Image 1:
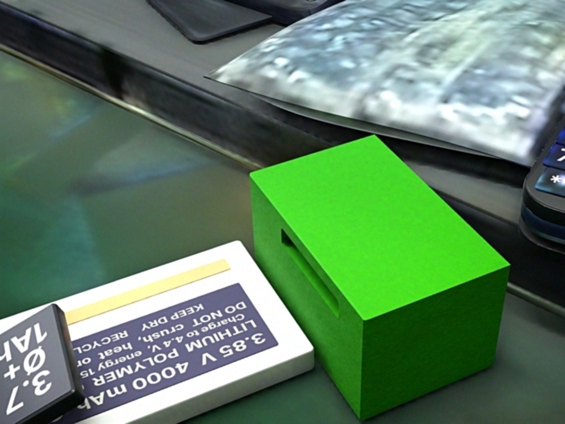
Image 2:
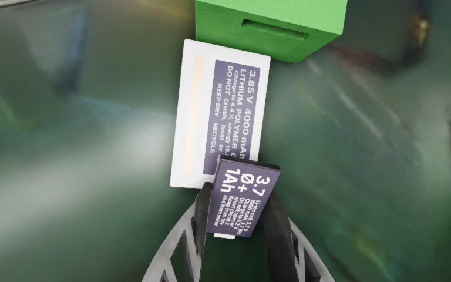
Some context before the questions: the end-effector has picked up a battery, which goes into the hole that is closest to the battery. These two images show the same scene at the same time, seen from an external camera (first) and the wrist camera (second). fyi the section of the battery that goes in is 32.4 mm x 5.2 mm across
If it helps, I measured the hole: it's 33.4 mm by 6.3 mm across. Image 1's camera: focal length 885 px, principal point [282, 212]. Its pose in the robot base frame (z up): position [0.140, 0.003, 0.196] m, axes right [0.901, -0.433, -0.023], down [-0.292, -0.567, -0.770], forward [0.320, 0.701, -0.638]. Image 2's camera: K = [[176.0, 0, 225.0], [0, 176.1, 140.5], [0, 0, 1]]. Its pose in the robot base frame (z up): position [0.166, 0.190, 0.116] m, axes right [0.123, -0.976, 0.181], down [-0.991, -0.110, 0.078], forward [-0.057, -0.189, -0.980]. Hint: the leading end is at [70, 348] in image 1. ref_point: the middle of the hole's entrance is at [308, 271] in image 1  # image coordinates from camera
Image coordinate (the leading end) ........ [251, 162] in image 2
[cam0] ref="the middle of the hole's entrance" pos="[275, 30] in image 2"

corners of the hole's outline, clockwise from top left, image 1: [280, 226], [338, 301], [338, 319], [281, 243]
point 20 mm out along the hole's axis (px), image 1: [239, 295]
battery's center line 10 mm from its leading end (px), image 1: [35, 369]
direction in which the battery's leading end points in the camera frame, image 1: [0.86, -0.51, 0.00]
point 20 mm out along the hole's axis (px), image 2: [270, 72]
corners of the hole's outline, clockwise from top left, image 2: [243, 18], [311, 34], [303, 40], [240, 26]
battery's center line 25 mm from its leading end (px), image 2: [237, 199]
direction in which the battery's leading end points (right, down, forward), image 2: [0.26, -0.88, -0.40]
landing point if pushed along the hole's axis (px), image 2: [268, 29]
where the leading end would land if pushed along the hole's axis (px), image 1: [303, 266]

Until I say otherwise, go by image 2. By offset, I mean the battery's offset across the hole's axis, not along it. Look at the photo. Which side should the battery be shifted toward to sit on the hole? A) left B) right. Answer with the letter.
B

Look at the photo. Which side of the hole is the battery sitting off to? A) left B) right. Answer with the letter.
A

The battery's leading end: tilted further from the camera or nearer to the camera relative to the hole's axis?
nearer

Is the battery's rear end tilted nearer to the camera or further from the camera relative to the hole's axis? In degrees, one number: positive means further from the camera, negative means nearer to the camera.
19

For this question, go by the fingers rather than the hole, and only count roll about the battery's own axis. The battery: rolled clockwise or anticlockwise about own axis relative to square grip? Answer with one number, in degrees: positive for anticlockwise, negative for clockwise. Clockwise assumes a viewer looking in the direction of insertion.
0
